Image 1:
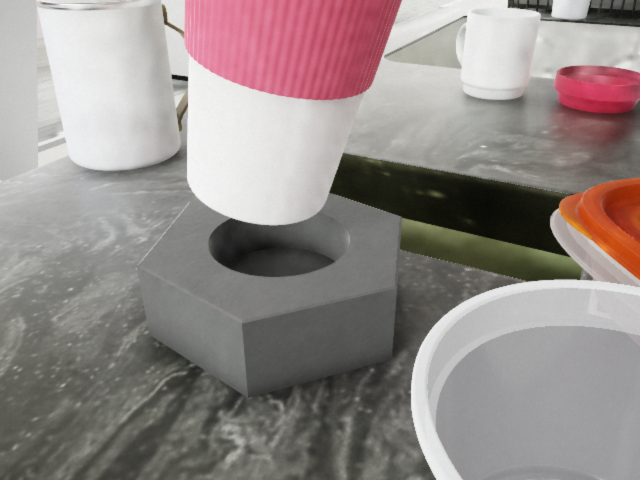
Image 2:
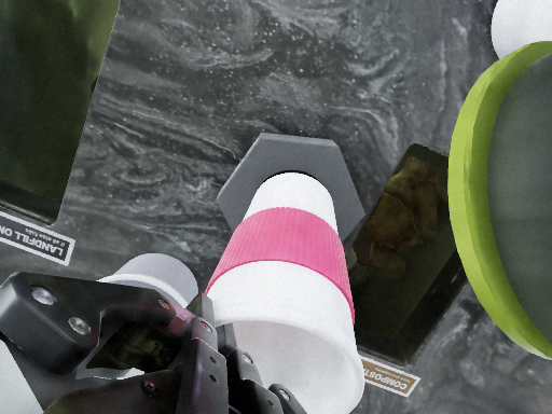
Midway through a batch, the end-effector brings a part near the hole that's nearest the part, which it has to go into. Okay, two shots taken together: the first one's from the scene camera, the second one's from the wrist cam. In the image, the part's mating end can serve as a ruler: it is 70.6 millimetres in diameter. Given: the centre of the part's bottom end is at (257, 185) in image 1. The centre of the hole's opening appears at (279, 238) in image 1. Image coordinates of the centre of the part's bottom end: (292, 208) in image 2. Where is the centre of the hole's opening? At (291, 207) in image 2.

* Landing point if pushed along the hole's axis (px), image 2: (291, 198)
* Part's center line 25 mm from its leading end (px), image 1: (266, 139)
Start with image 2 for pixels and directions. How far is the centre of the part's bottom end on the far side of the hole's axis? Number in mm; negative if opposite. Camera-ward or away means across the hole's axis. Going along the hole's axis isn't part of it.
-9.2
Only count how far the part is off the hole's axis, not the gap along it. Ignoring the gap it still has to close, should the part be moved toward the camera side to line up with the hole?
No
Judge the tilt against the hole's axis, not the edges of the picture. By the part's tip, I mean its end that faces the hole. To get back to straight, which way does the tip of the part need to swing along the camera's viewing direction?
Away from the camera
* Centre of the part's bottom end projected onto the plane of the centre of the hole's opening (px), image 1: (261, 238)
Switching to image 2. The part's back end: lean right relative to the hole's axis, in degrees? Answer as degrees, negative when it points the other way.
-8
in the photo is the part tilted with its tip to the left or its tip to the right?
right
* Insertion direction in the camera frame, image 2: [0.00, -0.31, 0.95]
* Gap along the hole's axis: 29.1 mm
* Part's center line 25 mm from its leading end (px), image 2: (290, 224)
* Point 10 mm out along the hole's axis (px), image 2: (291, 211)
